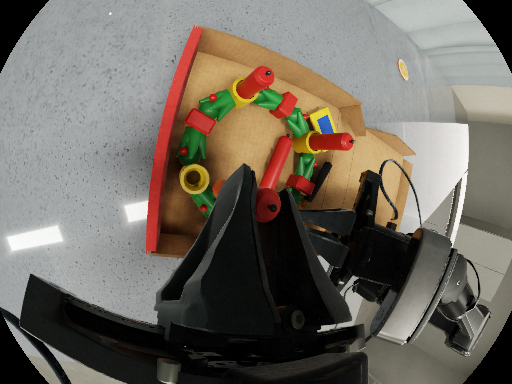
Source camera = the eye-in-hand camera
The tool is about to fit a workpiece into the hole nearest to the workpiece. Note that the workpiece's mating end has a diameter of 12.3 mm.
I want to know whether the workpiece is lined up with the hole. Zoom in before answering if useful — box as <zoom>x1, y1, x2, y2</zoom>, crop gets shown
<zoom>150, 120, 280, 250</zoom>
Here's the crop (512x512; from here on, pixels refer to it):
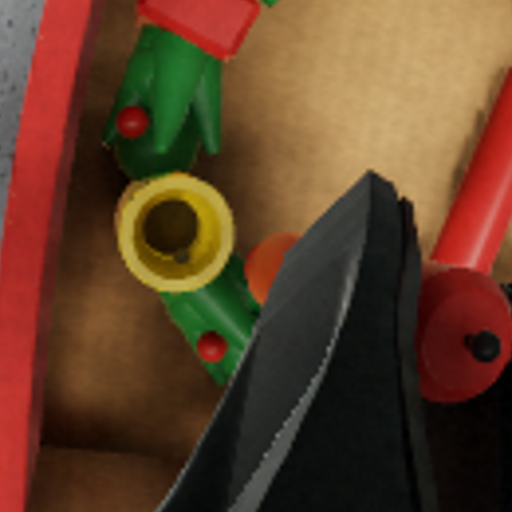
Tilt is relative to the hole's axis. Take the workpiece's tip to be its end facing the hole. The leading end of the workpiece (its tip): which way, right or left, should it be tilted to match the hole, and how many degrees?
Right, 3.3°
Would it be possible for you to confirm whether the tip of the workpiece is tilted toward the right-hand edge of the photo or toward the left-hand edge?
It is tilted toward the left-hand edge.
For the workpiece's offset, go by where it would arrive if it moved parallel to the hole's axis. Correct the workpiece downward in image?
No
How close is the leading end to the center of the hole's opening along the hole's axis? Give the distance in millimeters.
Hard to tell from nearly end-on: probably 0 to 11 mm. A look from the side would settle it.
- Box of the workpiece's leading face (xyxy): [244, 238, 299, 296]
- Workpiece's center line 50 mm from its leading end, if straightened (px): (350, 324)
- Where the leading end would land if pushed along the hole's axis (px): (269, 265)
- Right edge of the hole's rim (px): (222, 231)
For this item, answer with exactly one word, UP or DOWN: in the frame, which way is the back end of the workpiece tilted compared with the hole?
UP
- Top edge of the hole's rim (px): (175, 188)
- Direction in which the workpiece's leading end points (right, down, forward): [-0.45, -0.12, 0.88]
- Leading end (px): (272, 267)
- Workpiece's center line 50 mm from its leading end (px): (368, 303)
